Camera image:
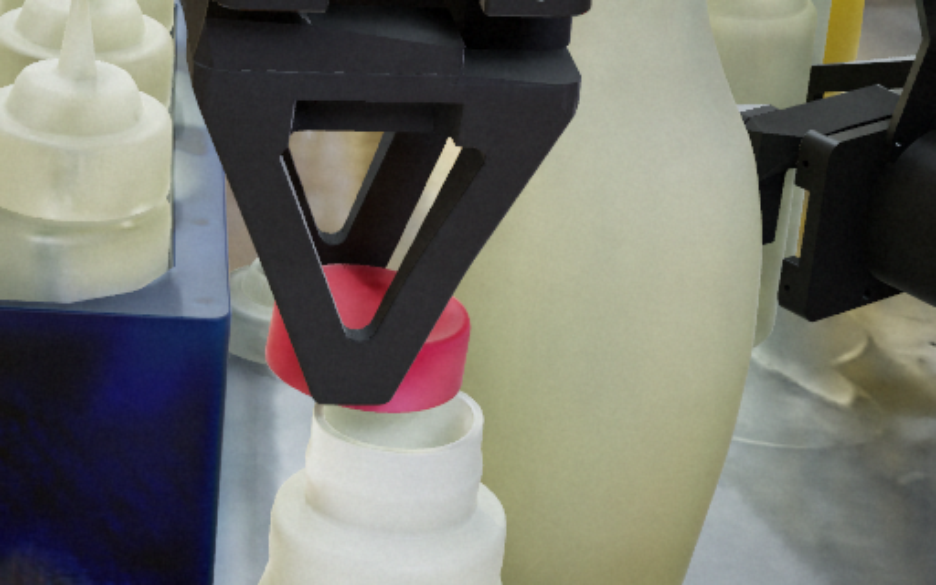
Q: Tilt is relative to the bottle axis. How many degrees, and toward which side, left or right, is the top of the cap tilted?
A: 5 degrees, right

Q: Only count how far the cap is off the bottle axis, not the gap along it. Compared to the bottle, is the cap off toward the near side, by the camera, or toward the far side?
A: Toward the far side, 10.8 mm.

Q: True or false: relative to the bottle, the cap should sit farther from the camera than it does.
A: False

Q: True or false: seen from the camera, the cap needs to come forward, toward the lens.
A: True

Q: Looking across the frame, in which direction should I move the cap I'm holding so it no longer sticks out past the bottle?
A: To the right.

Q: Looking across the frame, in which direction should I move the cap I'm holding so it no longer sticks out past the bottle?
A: To the right.

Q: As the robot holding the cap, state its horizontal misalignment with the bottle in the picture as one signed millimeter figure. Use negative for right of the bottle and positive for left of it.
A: +7.4 mm
